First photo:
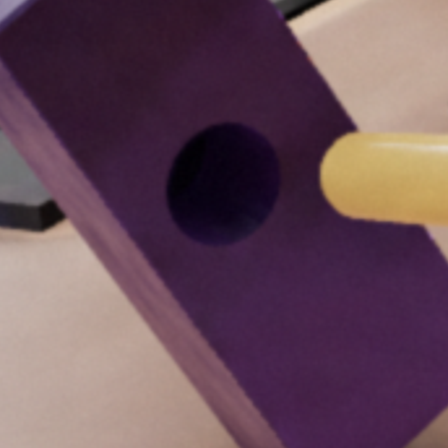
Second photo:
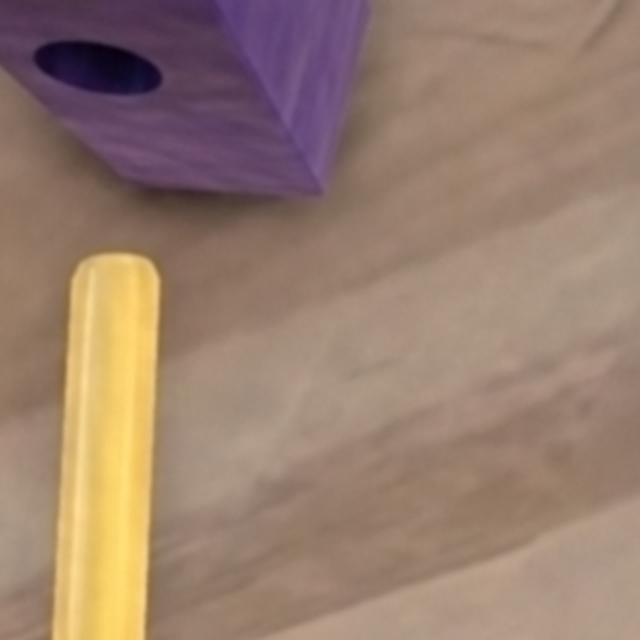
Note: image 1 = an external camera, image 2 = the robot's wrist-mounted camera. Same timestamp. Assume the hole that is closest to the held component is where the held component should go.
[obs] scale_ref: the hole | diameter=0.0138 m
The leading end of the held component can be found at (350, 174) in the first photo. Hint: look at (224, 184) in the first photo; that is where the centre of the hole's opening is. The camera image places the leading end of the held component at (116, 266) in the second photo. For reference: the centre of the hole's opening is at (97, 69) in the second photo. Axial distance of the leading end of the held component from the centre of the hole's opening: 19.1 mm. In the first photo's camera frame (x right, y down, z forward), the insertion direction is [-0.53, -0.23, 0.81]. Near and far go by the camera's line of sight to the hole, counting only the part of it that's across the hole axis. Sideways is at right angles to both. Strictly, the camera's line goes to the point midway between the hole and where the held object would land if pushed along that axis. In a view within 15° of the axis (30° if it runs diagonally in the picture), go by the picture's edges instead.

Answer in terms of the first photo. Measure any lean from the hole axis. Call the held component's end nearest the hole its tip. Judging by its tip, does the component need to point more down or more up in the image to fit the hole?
up
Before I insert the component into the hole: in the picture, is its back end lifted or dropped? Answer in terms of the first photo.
Lifted
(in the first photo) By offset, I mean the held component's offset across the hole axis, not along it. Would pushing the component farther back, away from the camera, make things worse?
Yes
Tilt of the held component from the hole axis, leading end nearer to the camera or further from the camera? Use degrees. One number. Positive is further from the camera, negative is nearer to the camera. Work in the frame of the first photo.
-1
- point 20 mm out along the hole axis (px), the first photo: (310, 229)
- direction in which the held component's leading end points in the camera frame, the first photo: [-0.63, -0.04, 0.78]
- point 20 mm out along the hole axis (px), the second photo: (59, 272)
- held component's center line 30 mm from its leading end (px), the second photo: (102, 554)
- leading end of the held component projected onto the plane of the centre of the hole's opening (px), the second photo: (157, 64)
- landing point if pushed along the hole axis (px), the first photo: (266, 133)
